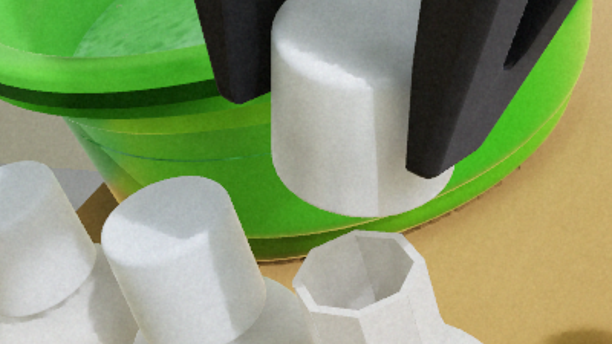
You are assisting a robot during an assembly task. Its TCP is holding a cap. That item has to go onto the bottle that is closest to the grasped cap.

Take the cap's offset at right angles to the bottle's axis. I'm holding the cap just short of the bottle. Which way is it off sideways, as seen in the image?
Right.
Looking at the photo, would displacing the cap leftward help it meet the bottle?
Yes
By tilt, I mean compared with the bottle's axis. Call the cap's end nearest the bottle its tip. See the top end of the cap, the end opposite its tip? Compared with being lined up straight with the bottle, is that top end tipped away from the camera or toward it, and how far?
Toward the camera, 12 degrees.
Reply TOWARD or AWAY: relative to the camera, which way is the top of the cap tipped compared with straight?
TOWARD
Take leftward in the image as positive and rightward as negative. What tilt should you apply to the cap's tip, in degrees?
-14°
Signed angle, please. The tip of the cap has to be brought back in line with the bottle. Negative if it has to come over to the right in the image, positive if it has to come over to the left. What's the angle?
-14°
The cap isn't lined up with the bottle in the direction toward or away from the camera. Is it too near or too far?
Too far
